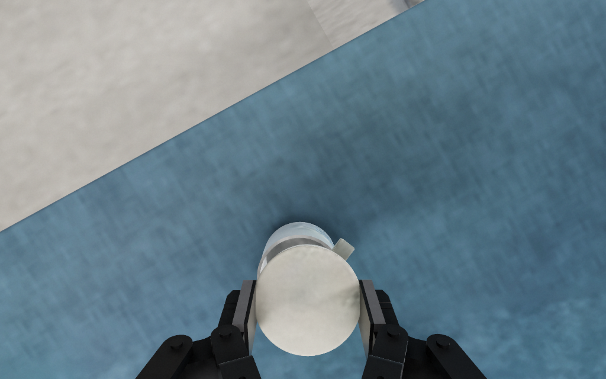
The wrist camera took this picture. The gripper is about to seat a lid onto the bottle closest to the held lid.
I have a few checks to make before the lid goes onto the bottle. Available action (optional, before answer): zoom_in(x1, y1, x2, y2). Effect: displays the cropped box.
zoom_in(240, 180, 430, 370)
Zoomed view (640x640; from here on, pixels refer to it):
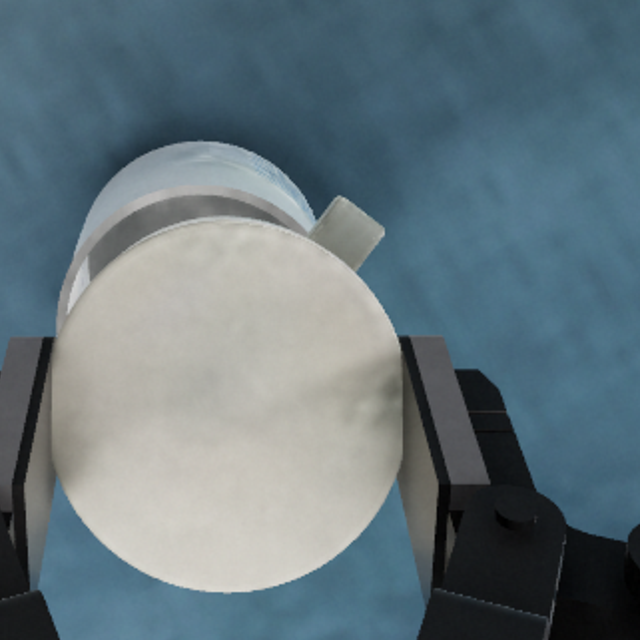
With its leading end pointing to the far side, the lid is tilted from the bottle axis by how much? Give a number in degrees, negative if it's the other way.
8
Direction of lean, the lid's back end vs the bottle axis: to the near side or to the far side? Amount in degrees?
Near side, 8°
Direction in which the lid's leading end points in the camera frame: [-0.01, 0.07, 1.00]
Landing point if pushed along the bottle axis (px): [224, 362]
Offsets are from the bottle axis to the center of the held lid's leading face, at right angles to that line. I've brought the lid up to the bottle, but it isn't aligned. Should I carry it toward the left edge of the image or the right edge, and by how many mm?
The left edge, 3.9 mm
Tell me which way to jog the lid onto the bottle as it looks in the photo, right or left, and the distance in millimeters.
Left, 3.9 millimeters
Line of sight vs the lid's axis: 11°
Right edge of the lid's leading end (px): [388, 376]
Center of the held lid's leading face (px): [224, 380]
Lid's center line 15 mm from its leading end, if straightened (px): [226, 414]
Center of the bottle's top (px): [200, 326]
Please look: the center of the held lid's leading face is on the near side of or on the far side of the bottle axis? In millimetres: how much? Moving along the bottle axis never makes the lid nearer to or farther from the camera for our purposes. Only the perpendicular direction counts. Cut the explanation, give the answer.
Far side, 6.4 mm
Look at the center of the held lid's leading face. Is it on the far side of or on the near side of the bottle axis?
Far side
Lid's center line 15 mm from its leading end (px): [226, 400]
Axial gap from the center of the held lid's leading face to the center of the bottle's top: 8.7 mm
